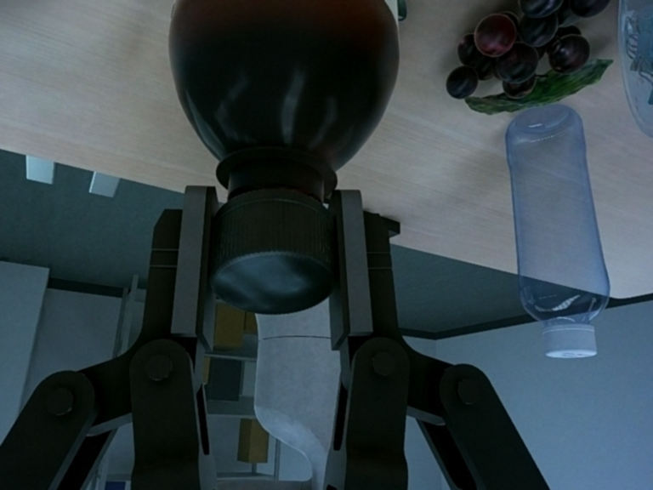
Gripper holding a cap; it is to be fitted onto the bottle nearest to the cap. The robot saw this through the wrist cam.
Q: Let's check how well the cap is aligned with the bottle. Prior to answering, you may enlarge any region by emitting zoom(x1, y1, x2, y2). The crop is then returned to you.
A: zoom(180, 120, 400, 340)
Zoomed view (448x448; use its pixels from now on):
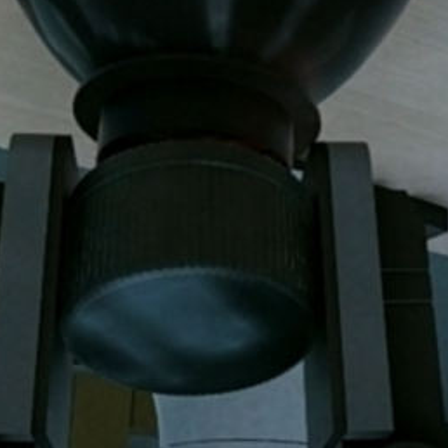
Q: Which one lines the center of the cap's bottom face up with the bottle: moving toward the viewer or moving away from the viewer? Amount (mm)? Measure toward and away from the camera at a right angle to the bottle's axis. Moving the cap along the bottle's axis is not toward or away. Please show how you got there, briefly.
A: Leading end at (192, 220), bottle at (198, 123)
Gap along the axis ≈ 13.5 mm
Pushed straight on, it lands at (198, 124)
Its miss has a component of 0.7 px away from the viewer
Scale that way ≈ 3.45 px/mm
Offset = 0.7 / 3.45 = 0.2 mm
Answer: toward, 0.2 mm
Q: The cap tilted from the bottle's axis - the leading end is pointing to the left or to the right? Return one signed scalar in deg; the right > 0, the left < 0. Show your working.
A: Leading end at (192, 220)
10 mm back along its center line: (191, 287)
If it were straight, that would be at (186, 296)
The difference has a component of 4.2 px to the right
At about 8.3 px/mm, that's 4.2 / 8.3 = 0.5 mm
Its rear end leans asin(0.5 / 10) = 3° that way, so its leading end points to the left
Answer: -3
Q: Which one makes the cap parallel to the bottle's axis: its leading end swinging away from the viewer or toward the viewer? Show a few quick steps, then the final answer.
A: If it were straight, the cap would be seen about 69° from end-on
It's seen about 53° from end-on
Its rear end leans 69 - 53 = 16° toward the viewer, so its leading end points away from the viewer
Answer: toward
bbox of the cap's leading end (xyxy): [67, 139, 313, 288]
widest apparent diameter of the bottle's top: 250 px
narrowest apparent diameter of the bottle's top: 111 px
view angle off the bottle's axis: 63°
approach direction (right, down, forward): [0.03, -0.94, 0.34]
